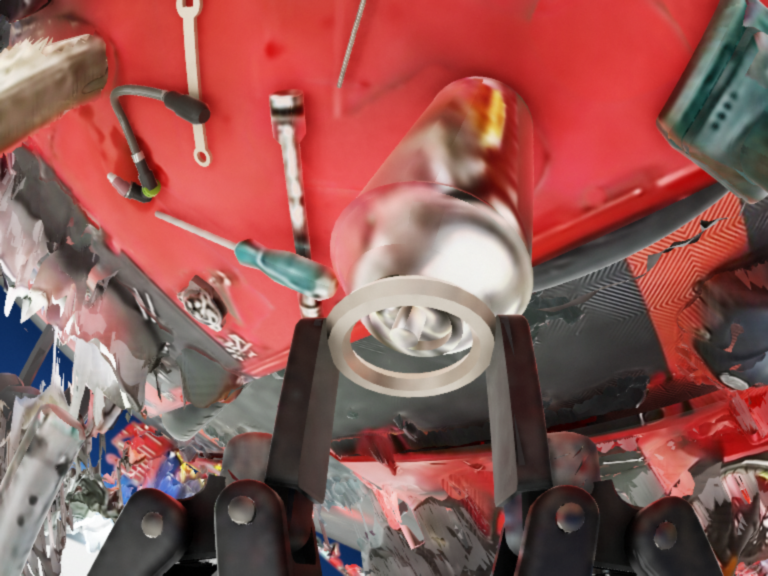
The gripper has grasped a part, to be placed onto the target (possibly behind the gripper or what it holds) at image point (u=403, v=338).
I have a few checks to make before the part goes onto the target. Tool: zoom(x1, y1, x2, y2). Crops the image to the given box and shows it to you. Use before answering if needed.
zoom(230, 190, 500, 460)
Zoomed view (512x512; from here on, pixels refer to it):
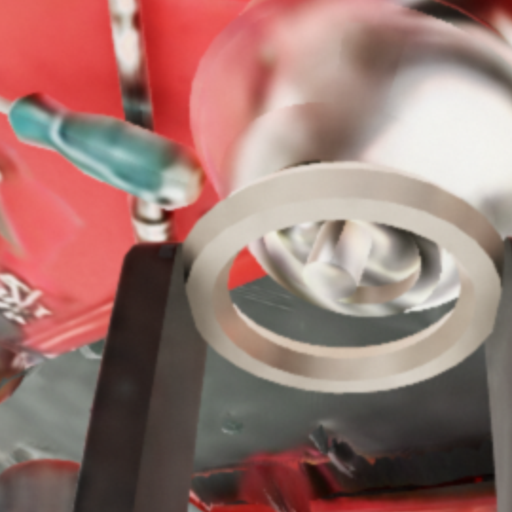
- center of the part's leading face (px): (344, 276)
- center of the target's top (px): (329, 280)
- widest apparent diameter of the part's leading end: 317 px
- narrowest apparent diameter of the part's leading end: 207 px
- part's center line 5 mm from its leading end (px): (343, 308)
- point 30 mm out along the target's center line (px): (256, 466)
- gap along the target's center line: 6 mm
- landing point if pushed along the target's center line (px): (357, 240)
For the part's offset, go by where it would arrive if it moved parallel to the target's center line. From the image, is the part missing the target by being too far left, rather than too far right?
No
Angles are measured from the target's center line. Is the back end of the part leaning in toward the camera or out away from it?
toward
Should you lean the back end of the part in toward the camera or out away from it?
away
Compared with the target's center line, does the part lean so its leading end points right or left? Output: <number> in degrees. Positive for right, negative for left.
-15
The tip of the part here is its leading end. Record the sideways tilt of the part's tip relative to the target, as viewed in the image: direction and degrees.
Left, 15°
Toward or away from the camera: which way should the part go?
Away from the camera
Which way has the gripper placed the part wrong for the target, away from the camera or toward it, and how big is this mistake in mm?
Toward the camera, 10 mm.
